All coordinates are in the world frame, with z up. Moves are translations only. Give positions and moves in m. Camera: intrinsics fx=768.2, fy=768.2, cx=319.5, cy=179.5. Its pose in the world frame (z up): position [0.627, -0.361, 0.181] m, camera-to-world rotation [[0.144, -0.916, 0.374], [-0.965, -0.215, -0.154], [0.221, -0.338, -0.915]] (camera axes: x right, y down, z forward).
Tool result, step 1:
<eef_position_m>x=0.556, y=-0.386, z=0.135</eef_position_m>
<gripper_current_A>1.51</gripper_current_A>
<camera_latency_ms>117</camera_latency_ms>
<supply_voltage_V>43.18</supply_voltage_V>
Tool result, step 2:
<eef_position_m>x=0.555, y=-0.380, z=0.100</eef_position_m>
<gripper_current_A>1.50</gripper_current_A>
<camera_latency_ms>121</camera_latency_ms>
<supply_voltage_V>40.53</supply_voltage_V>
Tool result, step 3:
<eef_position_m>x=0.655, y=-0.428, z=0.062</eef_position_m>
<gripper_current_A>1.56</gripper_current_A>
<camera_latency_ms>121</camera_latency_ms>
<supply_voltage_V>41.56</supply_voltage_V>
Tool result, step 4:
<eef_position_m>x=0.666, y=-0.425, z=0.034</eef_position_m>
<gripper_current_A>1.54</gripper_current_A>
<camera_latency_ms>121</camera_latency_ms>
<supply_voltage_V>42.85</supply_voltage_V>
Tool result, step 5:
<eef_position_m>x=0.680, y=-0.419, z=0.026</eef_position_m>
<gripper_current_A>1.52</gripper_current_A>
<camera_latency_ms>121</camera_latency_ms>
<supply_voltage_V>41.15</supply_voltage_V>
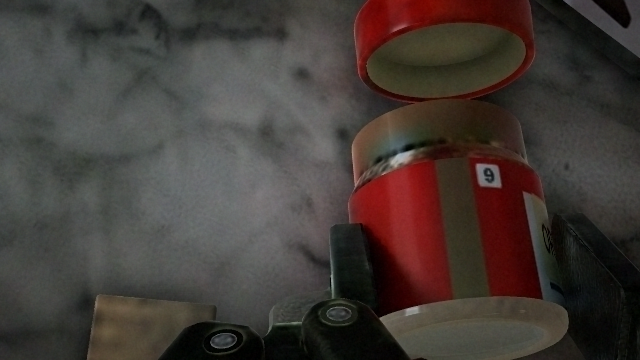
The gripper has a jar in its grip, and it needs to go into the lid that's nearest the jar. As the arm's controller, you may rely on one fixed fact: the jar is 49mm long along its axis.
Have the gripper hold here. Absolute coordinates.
x=0.680, y=-0.419, z=0.026

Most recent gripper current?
1.52 A

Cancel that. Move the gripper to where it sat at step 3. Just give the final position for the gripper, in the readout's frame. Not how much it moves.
x=0.655, y=-0.428, z=0.062

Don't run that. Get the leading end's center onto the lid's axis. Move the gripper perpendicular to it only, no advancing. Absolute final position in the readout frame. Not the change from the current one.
x=0.681, y=-0.423, z=0.027
